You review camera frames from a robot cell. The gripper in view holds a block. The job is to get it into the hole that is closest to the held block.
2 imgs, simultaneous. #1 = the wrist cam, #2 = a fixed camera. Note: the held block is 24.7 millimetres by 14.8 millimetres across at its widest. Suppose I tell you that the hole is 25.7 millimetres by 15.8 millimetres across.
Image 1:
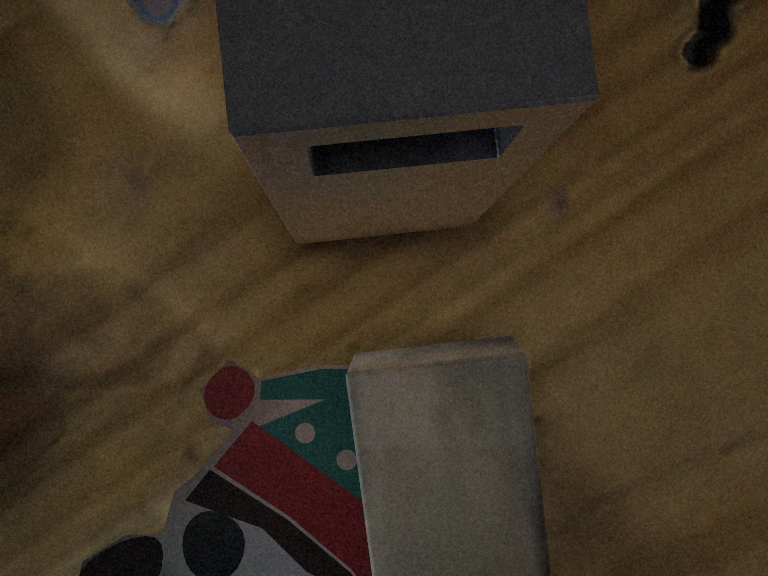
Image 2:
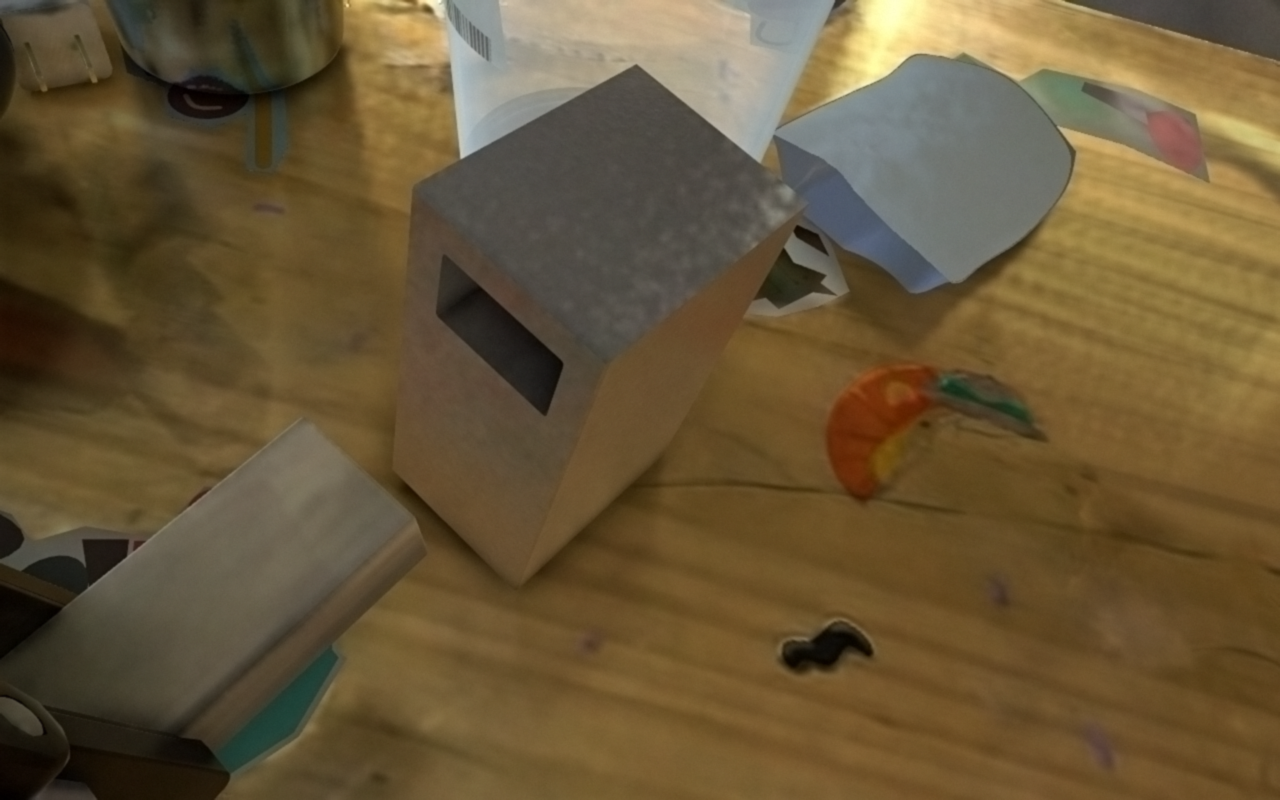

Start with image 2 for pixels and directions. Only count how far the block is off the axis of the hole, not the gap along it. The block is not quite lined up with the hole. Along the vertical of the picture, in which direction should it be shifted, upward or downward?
Upward
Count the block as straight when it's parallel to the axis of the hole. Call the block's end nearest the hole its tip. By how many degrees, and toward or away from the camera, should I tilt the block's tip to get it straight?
8 degrees, away from the camera.
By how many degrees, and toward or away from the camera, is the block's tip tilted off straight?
8 degrees, toward the camera.
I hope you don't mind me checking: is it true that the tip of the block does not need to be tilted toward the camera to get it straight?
Yes
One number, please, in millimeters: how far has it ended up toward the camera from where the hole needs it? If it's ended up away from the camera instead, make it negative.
-13.2 mm
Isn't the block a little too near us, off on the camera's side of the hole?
No
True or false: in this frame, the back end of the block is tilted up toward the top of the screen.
False
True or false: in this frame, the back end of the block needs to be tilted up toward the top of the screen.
True
